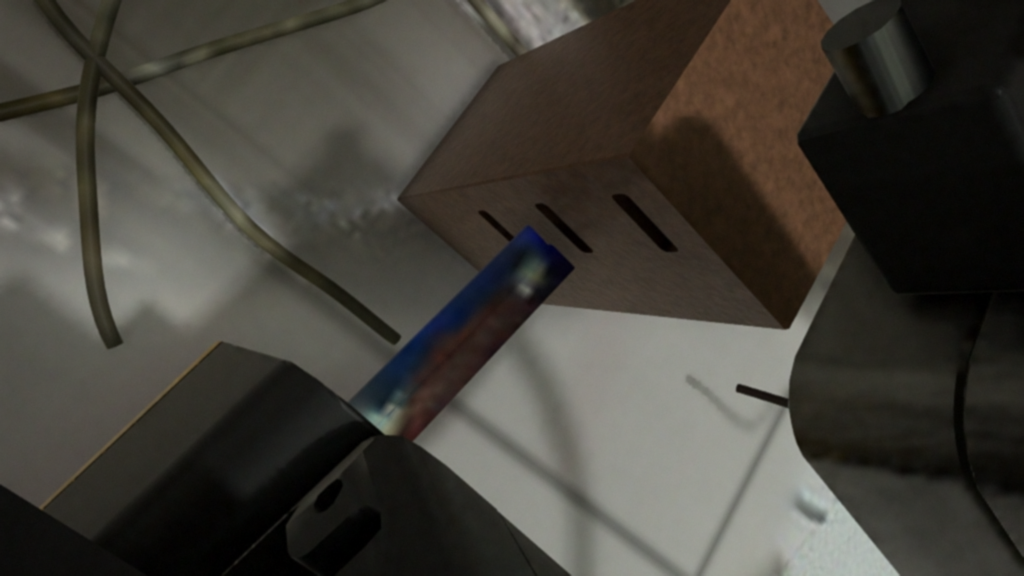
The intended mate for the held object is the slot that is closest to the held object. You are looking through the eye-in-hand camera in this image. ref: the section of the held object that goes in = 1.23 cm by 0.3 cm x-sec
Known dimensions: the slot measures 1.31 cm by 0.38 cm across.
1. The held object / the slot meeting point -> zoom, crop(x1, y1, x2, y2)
crop(290, 180, 630, 520)
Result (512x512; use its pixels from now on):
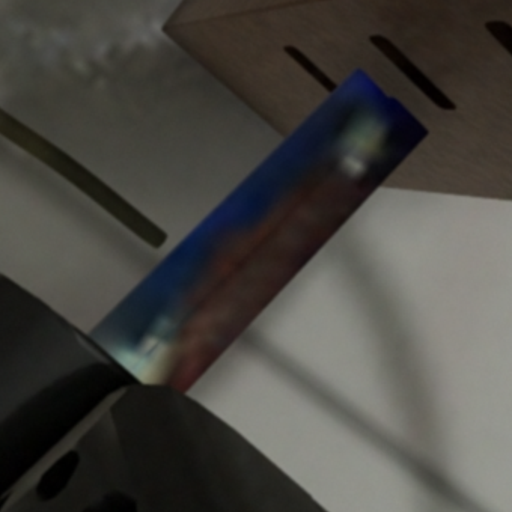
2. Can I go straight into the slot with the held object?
Not yet. Swing the held object's tail end 10.3° right and 11.0° closer to the camera, pivoting on its leading end. Roll it 7.6° clockwise, as seen from its tail end. Move the held object 2.0 mm closer to the camera. Then slide it straight in.
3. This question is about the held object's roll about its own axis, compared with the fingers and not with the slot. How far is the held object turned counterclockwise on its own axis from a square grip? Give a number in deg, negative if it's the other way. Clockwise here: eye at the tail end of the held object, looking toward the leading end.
7.1
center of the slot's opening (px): (413, 73)
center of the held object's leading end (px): (395, 98)
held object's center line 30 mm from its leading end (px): (207, 291)
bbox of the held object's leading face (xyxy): [360, 63, 429, 132]
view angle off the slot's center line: 67.9°
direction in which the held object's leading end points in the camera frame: [0.69, -0.72, 0.08]
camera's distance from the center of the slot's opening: 12.3 cm
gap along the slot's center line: 2.9 mm
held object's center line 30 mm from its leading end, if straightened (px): (246, 321)
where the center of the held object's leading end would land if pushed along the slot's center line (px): (408, 78)
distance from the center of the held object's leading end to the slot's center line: 2.0 mm
